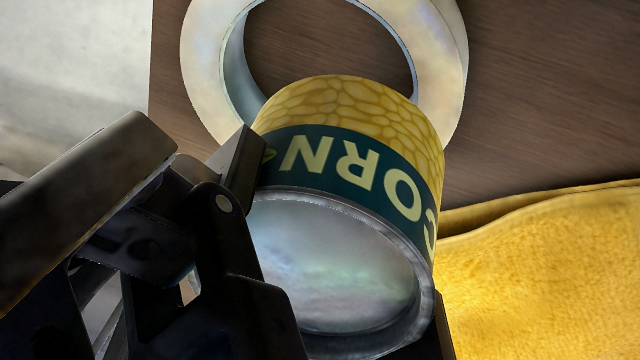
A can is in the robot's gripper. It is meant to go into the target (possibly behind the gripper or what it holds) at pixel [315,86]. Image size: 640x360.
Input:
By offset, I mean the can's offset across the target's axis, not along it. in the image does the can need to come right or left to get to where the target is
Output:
left

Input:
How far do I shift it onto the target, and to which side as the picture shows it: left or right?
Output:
19.6 mm to the left

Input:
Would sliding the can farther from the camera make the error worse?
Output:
No

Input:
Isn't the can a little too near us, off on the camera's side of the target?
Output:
Yes
